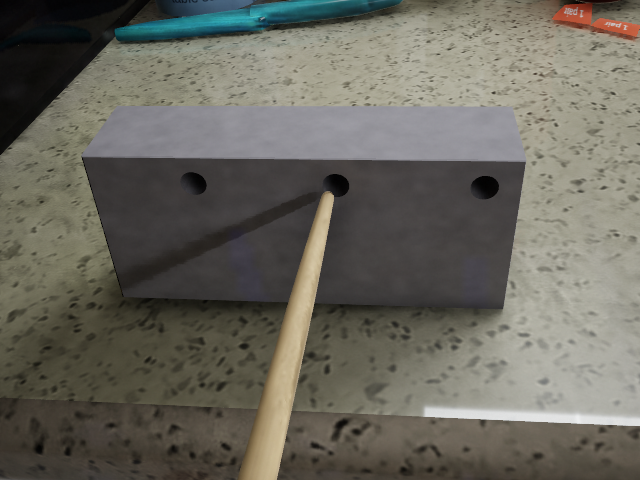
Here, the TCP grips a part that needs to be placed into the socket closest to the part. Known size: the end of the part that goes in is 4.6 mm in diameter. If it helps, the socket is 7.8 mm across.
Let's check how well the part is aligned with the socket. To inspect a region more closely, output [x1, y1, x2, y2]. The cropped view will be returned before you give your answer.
[260, 160, 390, 290]
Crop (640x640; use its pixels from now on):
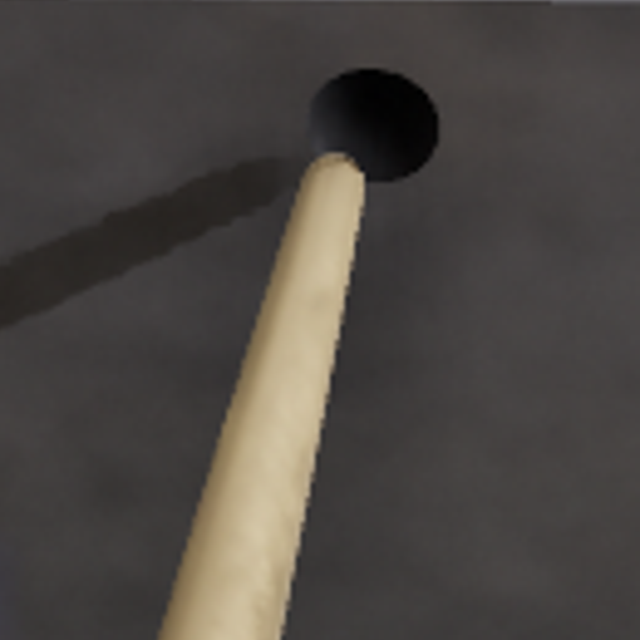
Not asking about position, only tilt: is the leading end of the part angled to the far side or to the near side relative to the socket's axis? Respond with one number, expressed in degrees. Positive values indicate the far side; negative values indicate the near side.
4
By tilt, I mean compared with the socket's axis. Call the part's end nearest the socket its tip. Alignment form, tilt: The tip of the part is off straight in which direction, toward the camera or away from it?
The tip is off straight by 4° away from the camera.
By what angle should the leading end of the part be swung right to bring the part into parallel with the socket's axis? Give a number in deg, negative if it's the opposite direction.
-2
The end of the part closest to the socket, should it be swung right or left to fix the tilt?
It should be swung left.
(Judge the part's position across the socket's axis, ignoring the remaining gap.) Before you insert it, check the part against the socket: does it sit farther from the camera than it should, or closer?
Farther
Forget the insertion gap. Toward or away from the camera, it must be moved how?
Toward the camera
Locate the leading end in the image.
x=337, y=167
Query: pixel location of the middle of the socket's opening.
x=372, y=126
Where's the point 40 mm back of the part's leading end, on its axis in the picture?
x=236, y=573
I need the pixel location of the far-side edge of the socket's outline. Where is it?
x=364, y=182
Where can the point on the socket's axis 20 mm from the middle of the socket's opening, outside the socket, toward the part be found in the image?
x=342, y=330
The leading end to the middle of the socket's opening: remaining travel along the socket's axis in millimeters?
3.3 mm
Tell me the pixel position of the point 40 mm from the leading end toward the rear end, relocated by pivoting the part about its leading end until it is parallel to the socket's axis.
x=264, y=627
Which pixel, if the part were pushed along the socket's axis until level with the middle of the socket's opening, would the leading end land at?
x=342, y=136
